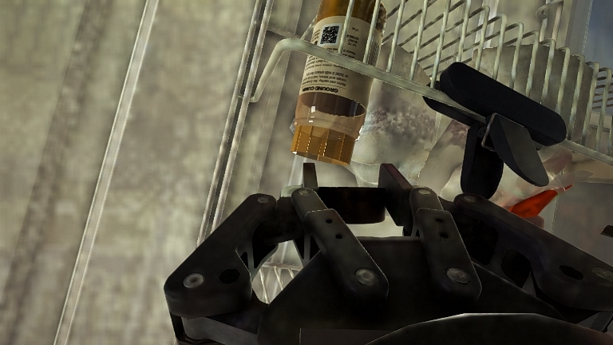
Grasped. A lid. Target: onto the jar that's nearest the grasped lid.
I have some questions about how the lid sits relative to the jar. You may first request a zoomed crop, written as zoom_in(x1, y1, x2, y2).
zoom_in(240, 70, 460, 290)
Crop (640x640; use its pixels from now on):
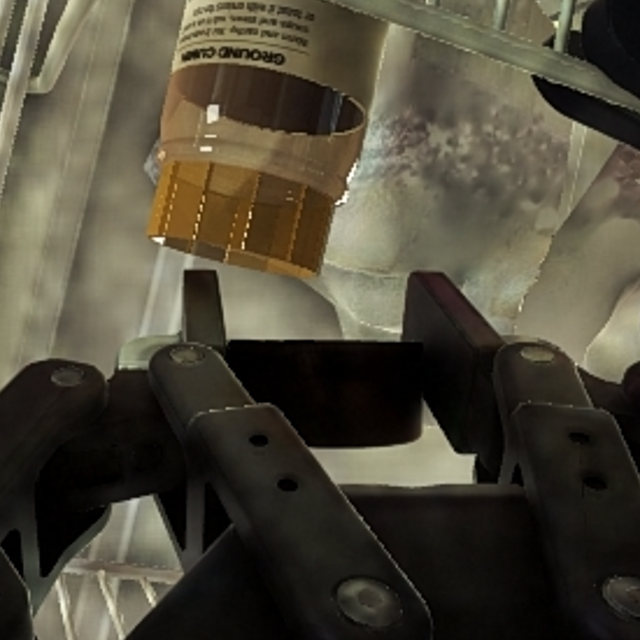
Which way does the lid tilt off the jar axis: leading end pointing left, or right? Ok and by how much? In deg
Left, 12.3°
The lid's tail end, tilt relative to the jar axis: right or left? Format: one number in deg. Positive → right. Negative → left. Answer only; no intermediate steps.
12.3
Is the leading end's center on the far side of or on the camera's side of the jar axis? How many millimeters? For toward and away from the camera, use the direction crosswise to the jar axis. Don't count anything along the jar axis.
Can't tell exactly from this view: somewhere between 19 mm to the camera's side and 0 mm. I'd look again from closer, or from another side.
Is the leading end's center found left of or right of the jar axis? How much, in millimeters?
Right, 21 mm
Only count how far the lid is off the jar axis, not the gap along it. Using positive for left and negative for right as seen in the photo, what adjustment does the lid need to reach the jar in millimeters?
+21 mm
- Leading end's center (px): (313, 340)
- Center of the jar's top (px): (233, 257)
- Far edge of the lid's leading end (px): (307, 339)
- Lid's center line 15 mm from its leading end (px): (313, 412)
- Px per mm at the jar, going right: 4.6
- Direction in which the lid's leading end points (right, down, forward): [0.01, -1.00, 0.05]
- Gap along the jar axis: 14 mm
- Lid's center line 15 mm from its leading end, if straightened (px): (298, 410)
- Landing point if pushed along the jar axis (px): (327, 276)
